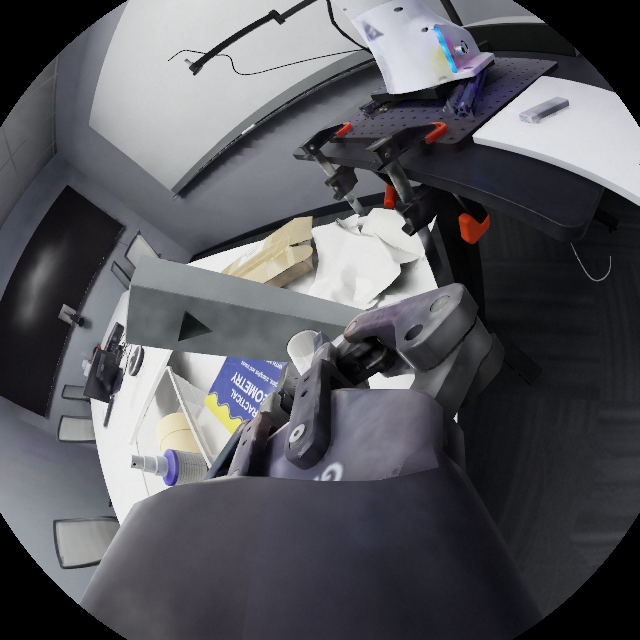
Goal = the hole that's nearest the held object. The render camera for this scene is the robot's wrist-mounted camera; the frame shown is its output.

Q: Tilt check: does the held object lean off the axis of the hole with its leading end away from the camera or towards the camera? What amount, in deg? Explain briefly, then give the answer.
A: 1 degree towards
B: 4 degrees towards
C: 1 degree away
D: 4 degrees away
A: If it were straight, the held object would be seen about 49° from end-on
It's seen about 45° from end-on
Its back end leans 49 - 45 = 4° towards the camera, so its leading end points away from the camera
Final answer: D
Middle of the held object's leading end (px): (304, 344)
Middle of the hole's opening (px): (303, 344)
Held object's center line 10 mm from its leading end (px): (309, 354)
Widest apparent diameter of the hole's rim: 37 px
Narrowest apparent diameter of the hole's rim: 24 px
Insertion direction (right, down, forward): [-0.41, -0.60, 0.69]
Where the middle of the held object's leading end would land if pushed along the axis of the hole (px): (302, 341)
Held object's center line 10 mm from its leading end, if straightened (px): (310, 355)
